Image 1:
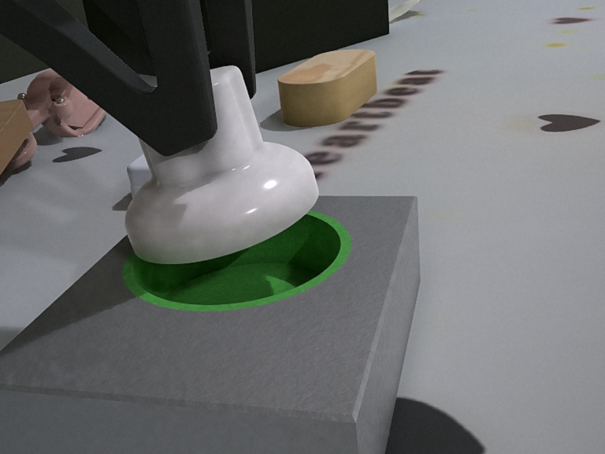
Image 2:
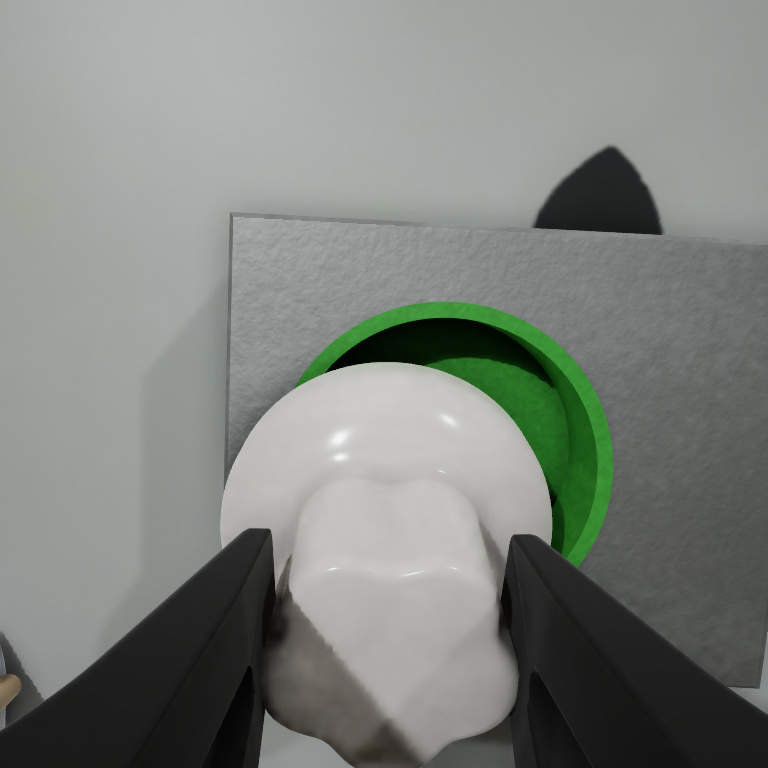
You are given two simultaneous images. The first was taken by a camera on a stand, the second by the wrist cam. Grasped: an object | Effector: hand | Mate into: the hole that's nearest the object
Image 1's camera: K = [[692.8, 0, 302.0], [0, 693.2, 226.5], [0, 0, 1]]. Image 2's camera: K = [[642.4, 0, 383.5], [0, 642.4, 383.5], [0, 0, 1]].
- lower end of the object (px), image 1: (226, 217)
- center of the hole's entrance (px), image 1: (237, 250)
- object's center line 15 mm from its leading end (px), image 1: (208, 164)
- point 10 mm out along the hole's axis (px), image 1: (231, 214)
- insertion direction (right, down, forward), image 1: [0.10, 0.91, 0.41]
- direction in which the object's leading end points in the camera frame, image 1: [0.26, 0.89, 0.38]
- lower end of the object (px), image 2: (386, 511)
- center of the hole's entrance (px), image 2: (442, 472)
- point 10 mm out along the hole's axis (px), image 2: (448, 490)
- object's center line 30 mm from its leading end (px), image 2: (388, 635)
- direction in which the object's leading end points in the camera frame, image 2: [-0.01, -0.29, 0.96]
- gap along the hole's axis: 5 mm
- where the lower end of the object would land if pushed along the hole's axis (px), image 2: (386, 501)
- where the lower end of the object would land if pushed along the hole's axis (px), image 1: (229, 234)

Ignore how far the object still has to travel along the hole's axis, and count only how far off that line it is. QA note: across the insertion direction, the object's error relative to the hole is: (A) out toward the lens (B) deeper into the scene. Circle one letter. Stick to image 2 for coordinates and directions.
B

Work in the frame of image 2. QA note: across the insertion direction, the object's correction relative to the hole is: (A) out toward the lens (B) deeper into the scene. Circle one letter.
A

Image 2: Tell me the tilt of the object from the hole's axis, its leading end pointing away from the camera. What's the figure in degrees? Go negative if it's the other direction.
-10

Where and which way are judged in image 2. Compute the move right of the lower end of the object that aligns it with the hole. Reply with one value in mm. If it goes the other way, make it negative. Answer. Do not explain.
10

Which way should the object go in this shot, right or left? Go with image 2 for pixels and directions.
It should go right.
